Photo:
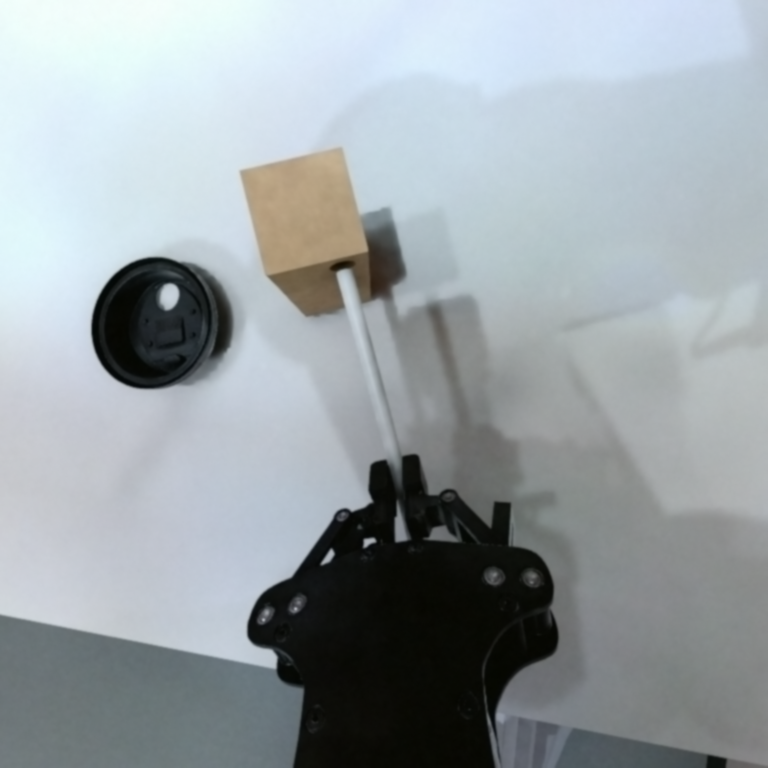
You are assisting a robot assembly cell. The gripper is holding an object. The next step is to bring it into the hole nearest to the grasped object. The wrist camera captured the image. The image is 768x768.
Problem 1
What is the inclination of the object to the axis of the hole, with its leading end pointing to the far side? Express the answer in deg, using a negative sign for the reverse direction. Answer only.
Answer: -1
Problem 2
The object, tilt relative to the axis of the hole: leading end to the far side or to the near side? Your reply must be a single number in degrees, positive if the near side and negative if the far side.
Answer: 1
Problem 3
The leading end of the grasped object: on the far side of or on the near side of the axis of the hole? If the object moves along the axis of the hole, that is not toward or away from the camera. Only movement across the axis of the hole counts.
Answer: Far side
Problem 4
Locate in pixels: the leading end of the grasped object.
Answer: (344, 272)
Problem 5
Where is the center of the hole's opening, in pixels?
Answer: (342, 266)
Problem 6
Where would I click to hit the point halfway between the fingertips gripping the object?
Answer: (399, 470)
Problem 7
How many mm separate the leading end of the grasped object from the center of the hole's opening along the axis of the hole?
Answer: 2 mm
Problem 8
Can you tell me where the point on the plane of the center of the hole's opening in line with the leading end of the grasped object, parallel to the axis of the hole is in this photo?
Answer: (343, 268)
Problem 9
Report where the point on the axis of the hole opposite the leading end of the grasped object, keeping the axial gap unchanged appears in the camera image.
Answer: (343, 269)
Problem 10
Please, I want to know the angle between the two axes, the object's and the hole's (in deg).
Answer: 1°
